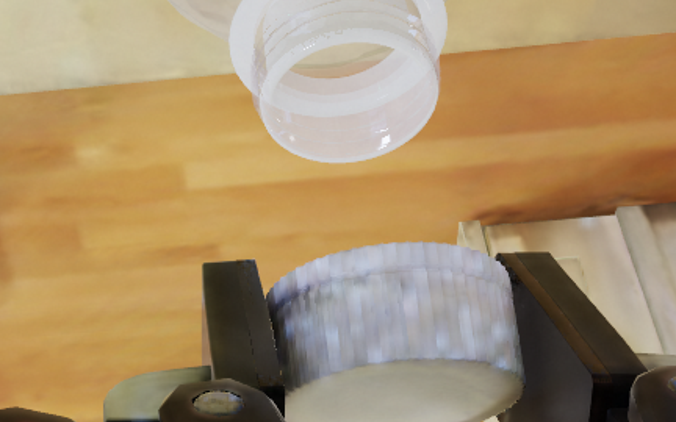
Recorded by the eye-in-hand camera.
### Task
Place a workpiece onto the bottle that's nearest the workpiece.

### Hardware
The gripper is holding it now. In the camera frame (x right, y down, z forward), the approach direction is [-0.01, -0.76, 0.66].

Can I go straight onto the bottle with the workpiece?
No. Swing the workpiece's back end 14 deg towards the camera, pivoting on its leading end. Shift the workpiece 1.6 mm towards the camera. Then push it straight on.
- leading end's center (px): (384, 293)
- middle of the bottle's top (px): (349, 102)
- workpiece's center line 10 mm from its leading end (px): (394, 368)
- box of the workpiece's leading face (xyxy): [263, 239, 508, 339]
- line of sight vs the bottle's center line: 44 deg
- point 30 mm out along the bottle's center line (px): (376, 266)
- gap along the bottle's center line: 33.2 mm
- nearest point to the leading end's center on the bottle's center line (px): (380, 286)
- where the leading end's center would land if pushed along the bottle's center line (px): (353, 110)
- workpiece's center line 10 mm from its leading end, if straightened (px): (395, 359)
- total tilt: 14 deg
